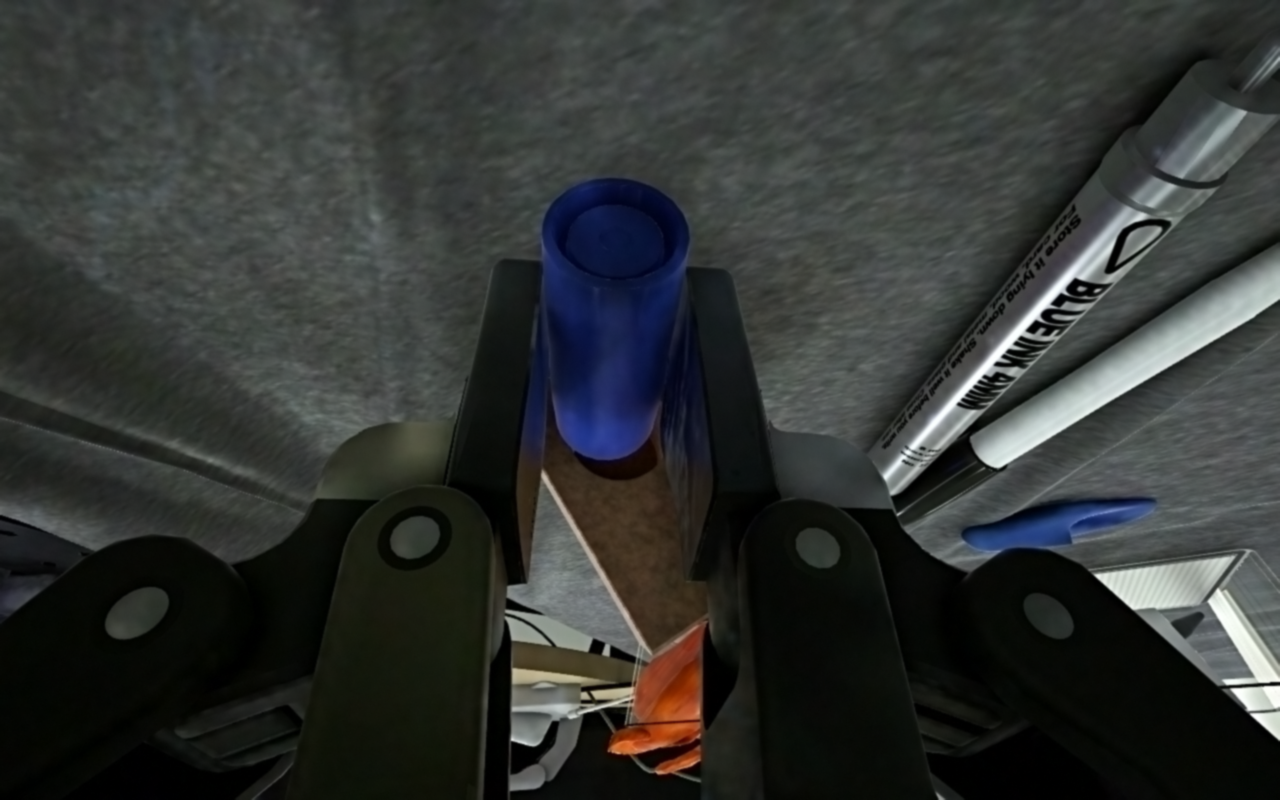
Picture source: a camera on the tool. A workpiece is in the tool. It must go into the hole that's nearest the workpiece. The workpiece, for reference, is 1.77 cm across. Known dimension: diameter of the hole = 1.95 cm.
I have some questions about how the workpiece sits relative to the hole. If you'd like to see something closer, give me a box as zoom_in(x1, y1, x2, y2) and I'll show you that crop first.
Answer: zoom_in(390, 160, 770, 540)
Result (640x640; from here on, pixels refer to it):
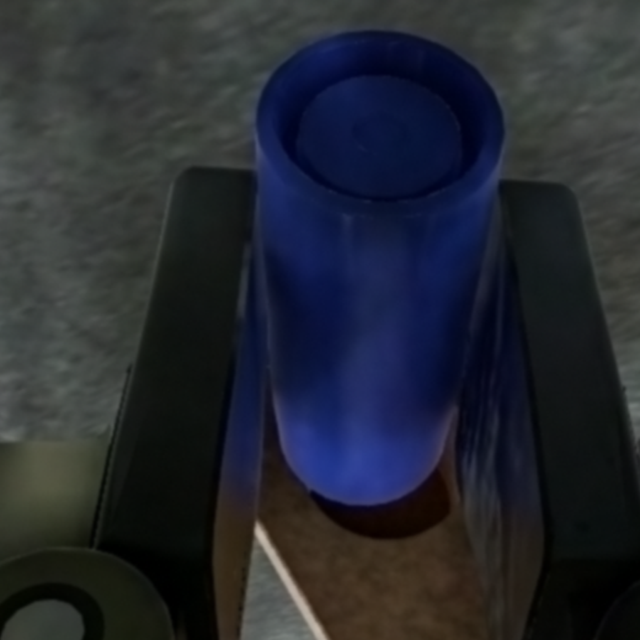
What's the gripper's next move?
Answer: Swing the workpiece's rear end 10° nearer to the camera, pivoting on its leading end. Move the workpiece 2.8 mm to the right. Then push it straight in.
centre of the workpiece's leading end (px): (362, 431)
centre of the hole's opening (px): (387, 453)
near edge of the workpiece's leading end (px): (354, 508)
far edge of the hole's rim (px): (394, 371)
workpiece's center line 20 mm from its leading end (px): (368, 329)
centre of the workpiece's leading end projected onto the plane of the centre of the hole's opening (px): (361, 452)
